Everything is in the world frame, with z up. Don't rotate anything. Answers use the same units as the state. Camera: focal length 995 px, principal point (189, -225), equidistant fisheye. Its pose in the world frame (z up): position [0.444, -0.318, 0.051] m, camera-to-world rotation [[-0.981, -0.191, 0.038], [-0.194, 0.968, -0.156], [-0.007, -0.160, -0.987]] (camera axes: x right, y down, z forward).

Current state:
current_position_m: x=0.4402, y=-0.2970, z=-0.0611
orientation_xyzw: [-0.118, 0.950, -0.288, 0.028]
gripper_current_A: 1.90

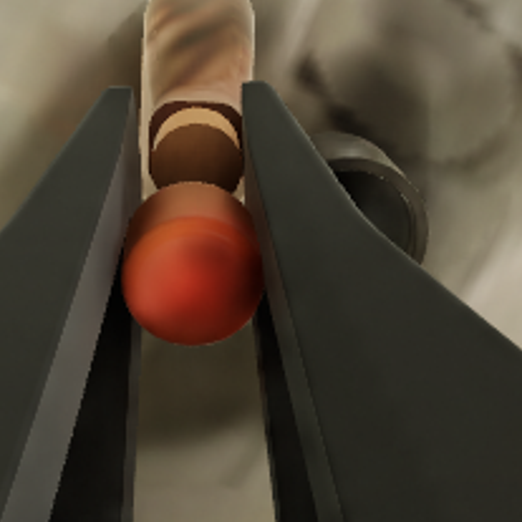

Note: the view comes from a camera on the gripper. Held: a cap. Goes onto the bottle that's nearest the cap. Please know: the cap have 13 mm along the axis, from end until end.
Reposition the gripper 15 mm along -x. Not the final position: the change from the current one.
x=-0.0150, y=0.0000, z=0.0000

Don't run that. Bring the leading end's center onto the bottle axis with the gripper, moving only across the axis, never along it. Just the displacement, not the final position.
x=0.0007, y=-0.0059, z=0.0000

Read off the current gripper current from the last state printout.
1.90 A
